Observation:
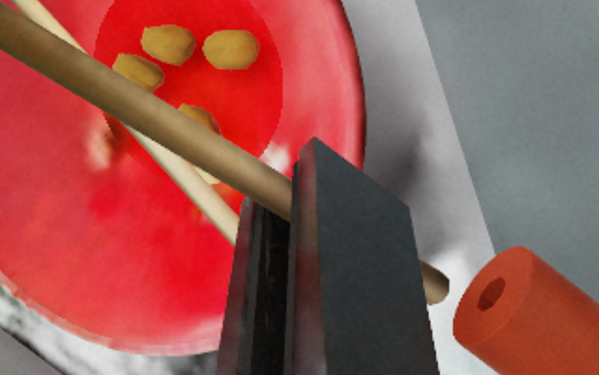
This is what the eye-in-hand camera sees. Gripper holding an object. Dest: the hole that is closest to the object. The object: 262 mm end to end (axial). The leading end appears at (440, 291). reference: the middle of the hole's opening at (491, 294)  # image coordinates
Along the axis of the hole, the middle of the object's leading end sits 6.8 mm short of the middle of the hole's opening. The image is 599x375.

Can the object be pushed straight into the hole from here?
Not yet. Swing the object's back end 4° toward the top of the picture and 17° to the far side, pivoting on its leading end. Shift the object 5.3 mm toward the top of the picture and 3.6 mm to the near side. Then slide it straight in.
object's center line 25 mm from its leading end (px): (345, 234)
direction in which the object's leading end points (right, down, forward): [0.74, 0.50, 0.46]
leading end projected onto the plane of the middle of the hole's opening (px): (467, 312)
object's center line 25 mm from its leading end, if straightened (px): (338, 214)
